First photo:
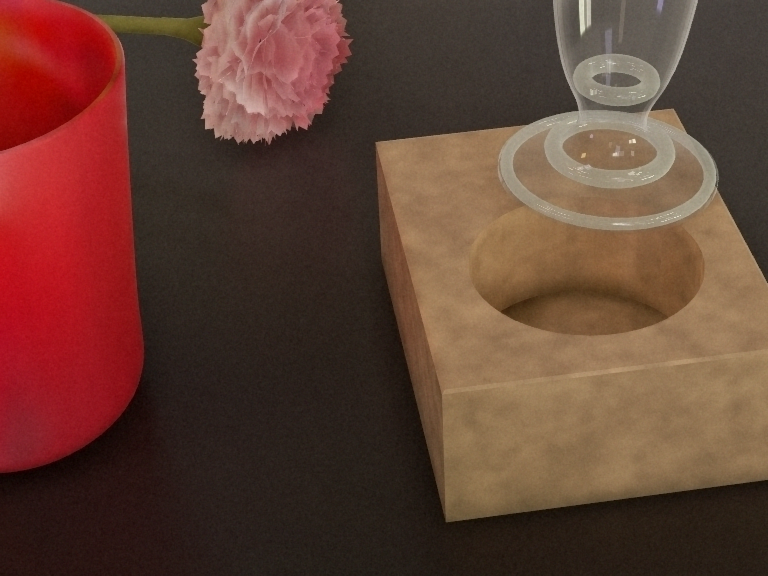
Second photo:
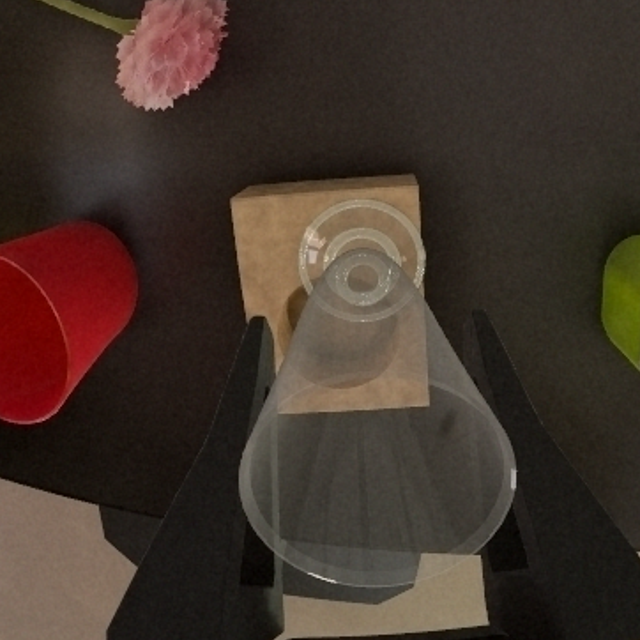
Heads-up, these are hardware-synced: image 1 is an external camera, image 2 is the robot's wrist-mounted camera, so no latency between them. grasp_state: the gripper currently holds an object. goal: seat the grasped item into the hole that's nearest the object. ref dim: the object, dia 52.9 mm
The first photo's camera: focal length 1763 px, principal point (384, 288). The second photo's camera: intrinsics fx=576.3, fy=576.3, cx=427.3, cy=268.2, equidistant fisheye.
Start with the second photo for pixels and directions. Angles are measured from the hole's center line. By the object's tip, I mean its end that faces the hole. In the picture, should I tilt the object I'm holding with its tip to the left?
No
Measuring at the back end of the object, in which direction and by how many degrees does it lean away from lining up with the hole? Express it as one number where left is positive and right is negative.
-3°
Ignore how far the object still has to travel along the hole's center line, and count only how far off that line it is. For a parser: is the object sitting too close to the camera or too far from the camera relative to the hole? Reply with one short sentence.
It is too close to the camera.
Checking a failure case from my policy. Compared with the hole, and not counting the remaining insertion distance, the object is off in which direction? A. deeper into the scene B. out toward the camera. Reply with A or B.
B
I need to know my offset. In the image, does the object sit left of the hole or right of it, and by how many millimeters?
Right of it, 4.8 mm
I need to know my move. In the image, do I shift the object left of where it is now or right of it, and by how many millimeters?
Left of it, 4.8 mm
